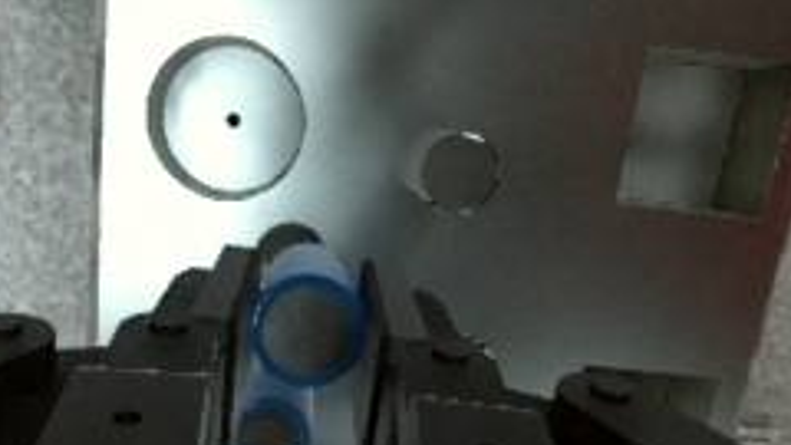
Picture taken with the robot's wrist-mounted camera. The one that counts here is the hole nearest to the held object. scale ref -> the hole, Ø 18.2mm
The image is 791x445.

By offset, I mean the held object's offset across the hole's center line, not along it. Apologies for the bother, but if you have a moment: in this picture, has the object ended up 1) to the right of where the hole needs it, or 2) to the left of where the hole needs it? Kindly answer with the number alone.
1
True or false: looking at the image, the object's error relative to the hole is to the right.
True
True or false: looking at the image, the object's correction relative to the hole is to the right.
False
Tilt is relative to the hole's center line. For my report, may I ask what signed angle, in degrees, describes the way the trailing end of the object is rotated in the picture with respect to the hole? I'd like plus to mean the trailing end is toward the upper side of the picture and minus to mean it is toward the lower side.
+4.7°
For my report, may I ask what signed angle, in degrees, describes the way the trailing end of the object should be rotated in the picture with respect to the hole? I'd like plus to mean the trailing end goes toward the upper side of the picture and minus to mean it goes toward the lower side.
-4.7°
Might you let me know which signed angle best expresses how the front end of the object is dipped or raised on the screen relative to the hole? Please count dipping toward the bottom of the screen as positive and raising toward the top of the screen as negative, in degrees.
+4.7°
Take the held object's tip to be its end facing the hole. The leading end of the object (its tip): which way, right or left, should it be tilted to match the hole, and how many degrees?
Right, 1.8°
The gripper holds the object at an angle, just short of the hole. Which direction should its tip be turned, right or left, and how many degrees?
Right, 1.8 degrees
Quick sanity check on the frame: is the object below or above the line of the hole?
Below
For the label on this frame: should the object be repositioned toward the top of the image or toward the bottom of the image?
Top
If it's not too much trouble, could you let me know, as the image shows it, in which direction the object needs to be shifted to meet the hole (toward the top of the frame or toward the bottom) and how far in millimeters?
Toward the top of the frame, 2.0 mm
